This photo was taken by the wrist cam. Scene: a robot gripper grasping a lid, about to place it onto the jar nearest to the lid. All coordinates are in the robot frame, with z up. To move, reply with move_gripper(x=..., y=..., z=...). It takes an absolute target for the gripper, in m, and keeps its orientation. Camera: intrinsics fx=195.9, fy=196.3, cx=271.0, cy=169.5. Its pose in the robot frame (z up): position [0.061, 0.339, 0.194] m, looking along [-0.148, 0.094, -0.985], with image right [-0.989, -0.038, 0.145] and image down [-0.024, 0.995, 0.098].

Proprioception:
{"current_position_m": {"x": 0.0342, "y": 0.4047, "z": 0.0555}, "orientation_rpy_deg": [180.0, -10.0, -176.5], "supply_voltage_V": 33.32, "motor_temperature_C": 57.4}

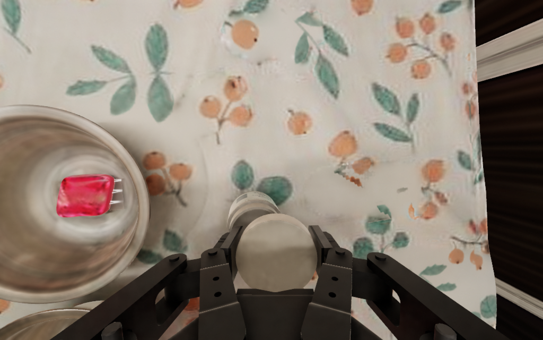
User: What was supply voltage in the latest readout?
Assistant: 33.32 V
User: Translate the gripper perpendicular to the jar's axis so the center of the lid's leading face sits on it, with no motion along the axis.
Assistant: move_gripper(x=0.0462, y=0.4020, z=0.0555)
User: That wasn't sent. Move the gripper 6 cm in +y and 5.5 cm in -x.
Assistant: move_gripper(x=-0.0208, y=0.4647, z=0.0555)
